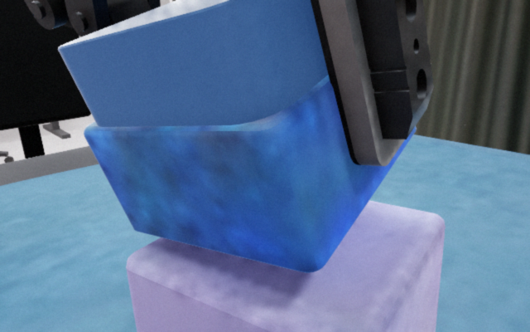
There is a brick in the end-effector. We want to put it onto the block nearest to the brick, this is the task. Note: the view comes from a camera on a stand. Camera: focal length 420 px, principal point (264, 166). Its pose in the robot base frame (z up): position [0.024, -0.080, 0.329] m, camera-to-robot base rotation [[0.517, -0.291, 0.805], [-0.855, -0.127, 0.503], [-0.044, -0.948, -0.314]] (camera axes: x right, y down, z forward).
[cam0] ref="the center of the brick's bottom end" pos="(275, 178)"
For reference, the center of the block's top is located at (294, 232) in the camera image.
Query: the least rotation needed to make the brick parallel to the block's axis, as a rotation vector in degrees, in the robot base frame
[8, 15, 0]
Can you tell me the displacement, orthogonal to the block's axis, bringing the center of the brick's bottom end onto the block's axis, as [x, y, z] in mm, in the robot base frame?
[-1.4, -6.4, 0.0]
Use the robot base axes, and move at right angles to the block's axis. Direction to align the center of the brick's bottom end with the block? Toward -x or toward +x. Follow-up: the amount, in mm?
-x, 1.4 mm
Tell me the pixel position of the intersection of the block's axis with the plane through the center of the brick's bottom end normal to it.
(293, 183)
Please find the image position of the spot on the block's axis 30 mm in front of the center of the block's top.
(291, 132)
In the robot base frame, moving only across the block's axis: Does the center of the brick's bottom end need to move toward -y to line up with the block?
Yes
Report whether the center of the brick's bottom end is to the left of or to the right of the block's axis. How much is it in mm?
Left, 4.9 mm
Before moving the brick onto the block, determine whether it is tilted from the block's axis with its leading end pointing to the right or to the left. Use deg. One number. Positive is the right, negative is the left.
14
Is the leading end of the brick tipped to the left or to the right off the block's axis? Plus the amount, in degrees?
Right, 14°
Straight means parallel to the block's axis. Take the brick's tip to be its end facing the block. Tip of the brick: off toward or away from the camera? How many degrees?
Away, 9°
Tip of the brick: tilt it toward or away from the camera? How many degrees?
Toward, 9°
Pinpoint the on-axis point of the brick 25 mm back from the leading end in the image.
(249, 99)
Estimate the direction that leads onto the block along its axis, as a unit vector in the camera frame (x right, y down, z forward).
[0.04, 0.95, 0.31]
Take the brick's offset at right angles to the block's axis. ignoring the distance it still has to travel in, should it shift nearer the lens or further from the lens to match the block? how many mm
nearer the lens, 4.3 mm
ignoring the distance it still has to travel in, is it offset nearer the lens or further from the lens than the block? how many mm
further from the lens, 4.3 mm
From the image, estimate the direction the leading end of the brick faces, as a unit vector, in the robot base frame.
[0.25, -0.14, -0.96]
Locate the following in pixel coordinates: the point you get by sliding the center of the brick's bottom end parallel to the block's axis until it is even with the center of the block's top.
(277, 225)
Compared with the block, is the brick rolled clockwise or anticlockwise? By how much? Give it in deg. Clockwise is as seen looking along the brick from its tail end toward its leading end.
Clockwise, 2°
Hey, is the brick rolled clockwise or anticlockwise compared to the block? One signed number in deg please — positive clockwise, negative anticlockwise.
2
